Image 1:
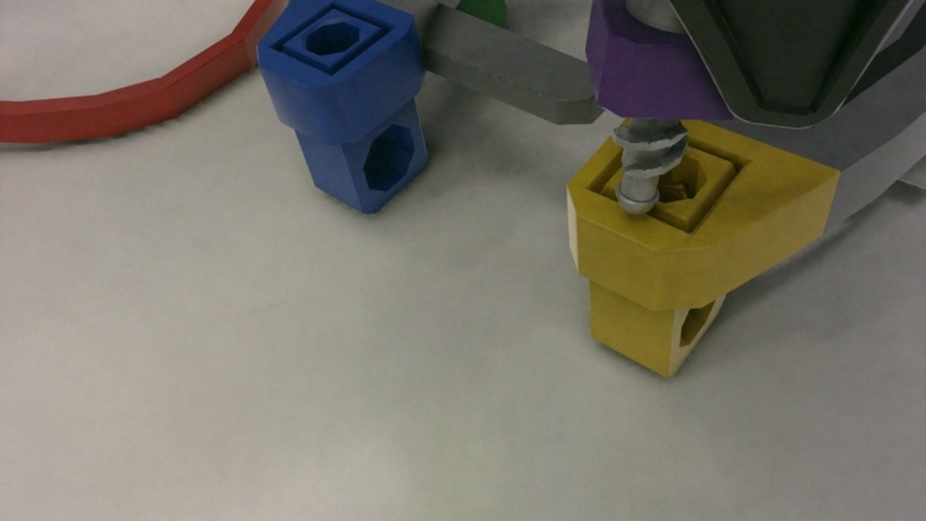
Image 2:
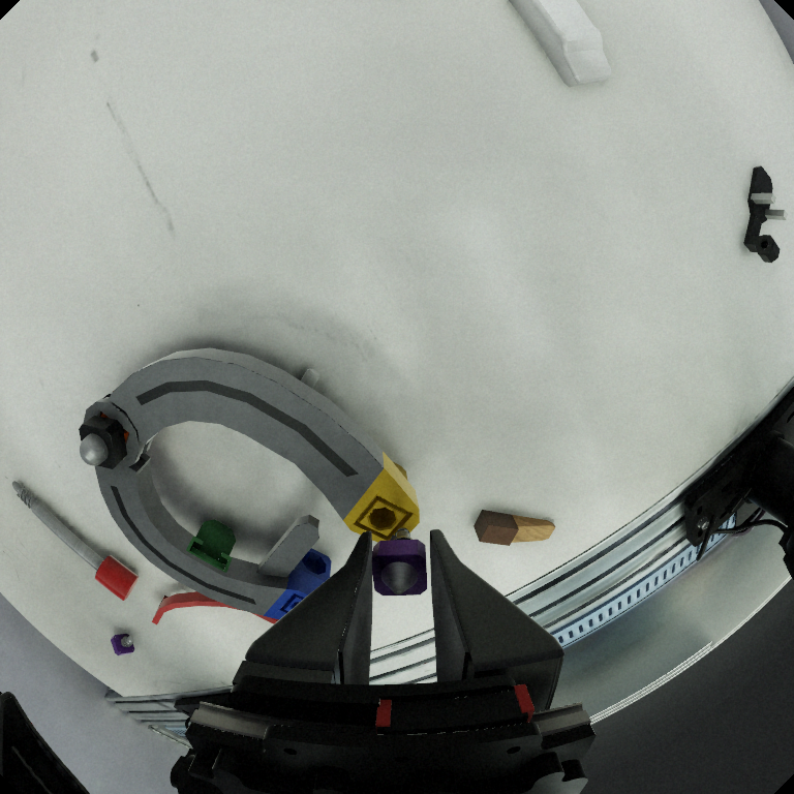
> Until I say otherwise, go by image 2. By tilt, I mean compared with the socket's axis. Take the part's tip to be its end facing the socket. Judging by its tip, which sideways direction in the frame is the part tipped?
Right
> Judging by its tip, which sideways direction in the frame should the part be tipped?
Left
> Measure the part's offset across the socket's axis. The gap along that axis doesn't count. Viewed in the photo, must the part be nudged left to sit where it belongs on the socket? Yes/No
Yes
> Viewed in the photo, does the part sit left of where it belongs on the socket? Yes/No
No
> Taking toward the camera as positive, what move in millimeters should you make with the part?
7.0 mm
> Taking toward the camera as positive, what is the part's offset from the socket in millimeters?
-7.0 mm
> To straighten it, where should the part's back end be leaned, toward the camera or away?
It should be leaned away from the camera.
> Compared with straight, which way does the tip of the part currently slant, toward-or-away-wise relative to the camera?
Away from the camera
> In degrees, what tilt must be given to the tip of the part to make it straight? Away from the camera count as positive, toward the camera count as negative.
-10°
